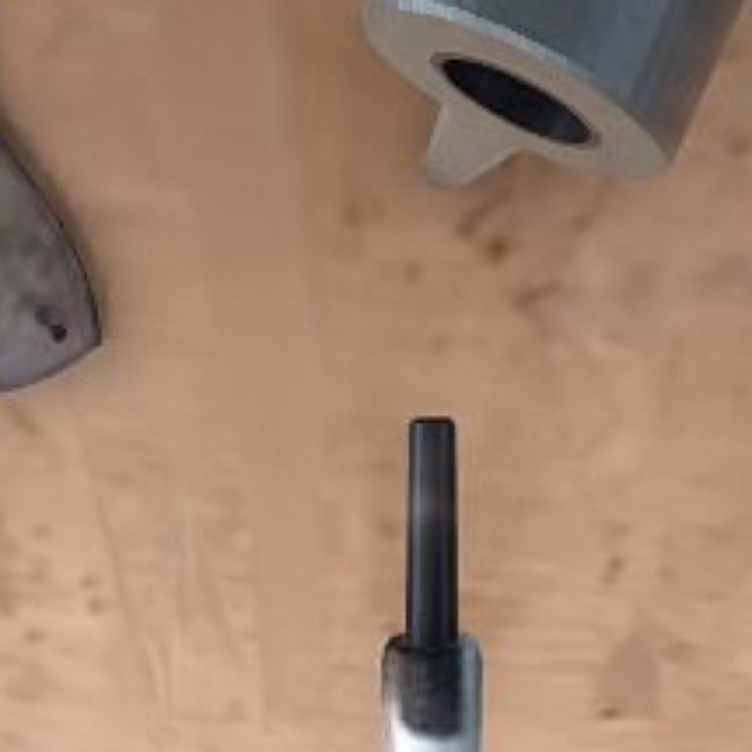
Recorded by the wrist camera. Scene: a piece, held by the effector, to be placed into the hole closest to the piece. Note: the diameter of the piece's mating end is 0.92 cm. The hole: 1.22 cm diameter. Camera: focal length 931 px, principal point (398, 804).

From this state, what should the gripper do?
Tilt the piece's tail end 22.9° left and 2.7° to the far side, pivoting on its leading end. Move the piece 2.6 mm left and 2.9 mm to the far side. Then guide it straight in.
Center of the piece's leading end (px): (432, 416)
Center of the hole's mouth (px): (516, 103)
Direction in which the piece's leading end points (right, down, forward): [-0.01, -0.92, -0.39]
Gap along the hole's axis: 22.3 mm
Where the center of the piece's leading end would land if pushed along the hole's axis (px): (551, 109)
